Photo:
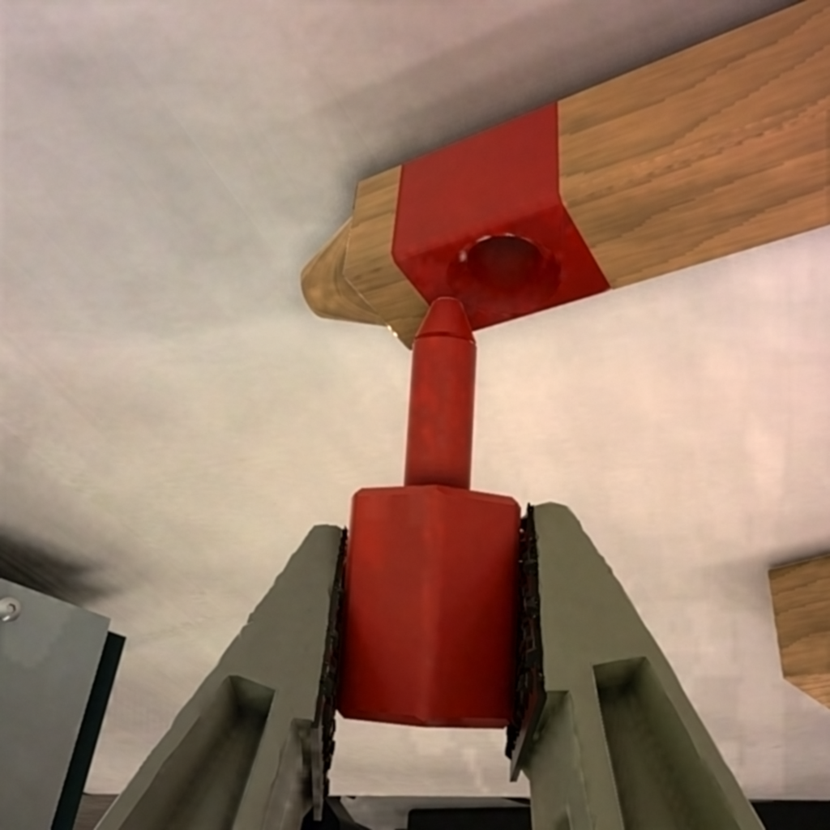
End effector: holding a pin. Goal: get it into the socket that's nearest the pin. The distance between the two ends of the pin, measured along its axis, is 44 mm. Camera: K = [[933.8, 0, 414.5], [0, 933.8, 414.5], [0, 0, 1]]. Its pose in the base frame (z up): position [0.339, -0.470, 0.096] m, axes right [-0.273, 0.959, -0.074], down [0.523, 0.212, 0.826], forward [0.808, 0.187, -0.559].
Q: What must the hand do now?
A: Swing the pin's rear end 20° toward the camera, pivoting on its leading end. Move the pin 6 mm right. Then guide it straight in.

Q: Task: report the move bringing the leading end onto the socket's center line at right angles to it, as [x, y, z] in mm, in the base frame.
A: [-2.2, 5.7, 0.0]

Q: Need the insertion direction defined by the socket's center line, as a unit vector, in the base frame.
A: [0.00, 0.00, -1.00]

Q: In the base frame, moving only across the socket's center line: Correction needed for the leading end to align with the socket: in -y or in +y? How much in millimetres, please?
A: +y, 6 mm
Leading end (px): [447, 301]
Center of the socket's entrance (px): [504, 276]
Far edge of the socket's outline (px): [501, 310]
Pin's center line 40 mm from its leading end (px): [426, 678]
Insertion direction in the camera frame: [0.07, -0.83, 0.56]
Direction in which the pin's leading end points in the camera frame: [0.06, -0.97, 0.25]
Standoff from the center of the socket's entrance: 4 mm
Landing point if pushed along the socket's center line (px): [449, 276]
